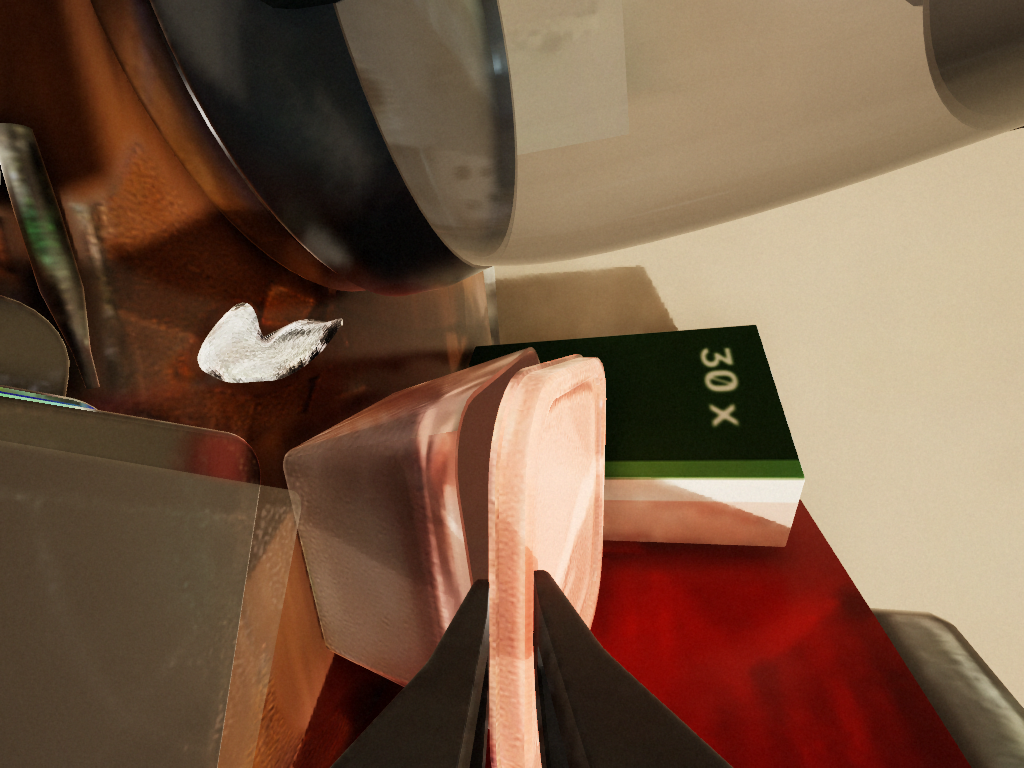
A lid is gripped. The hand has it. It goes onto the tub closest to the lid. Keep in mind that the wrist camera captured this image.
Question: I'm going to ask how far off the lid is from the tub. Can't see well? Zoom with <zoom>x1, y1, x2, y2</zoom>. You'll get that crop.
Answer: <zoom>220, 158, 830, 768</zoom>
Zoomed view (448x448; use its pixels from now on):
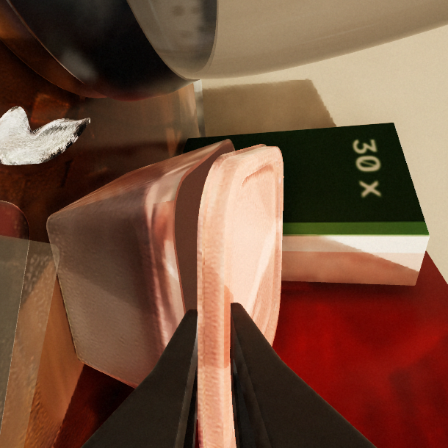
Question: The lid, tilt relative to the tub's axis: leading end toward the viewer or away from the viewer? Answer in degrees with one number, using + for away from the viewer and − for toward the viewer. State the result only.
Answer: 2
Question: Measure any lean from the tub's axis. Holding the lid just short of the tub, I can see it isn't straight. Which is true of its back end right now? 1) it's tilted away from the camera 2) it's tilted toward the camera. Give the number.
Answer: 2
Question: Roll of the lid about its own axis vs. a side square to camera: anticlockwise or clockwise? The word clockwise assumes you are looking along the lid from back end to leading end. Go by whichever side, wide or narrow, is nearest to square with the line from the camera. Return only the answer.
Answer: anticlockwise
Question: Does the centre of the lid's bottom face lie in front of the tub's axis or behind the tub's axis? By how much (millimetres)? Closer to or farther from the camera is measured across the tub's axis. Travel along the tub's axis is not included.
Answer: 2.4 mm in front
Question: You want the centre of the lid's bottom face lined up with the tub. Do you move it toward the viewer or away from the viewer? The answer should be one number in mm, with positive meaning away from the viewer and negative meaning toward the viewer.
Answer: 2.4
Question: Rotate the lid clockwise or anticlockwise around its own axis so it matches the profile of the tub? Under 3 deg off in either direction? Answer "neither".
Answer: anticlockwise
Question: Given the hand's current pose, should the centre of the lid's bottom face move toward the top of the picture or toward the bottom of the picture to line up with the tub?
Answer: up
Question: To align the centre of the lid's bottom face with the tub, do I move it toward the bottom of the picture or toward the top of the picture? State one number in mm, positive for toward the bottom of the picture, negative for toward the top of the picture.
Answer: -4.9
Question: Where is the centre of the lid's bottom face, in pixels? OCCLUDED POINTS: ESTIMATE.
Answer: [243, 268]
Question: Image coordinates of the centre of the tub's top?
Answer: [223, 256]
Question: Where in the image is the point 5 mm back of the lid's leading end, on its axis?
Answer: [255, 269]
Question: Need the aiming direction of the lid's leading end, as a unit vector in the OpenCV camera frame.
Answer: [-0.94, -0.04, 0.33]
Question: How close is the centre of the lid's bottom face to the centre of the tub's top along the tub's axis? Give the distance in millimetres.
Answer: 10.1 mm
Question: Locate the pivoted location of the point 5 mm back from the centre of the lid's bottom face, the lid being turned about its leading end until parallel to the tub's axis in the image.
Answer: [255, 268]
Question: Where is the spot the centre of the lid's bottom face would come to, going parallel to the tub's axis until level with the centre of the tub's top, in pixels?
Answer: [221, 267]
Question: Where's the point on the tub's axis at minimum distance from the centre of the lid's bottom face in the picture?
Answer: [244, 256]
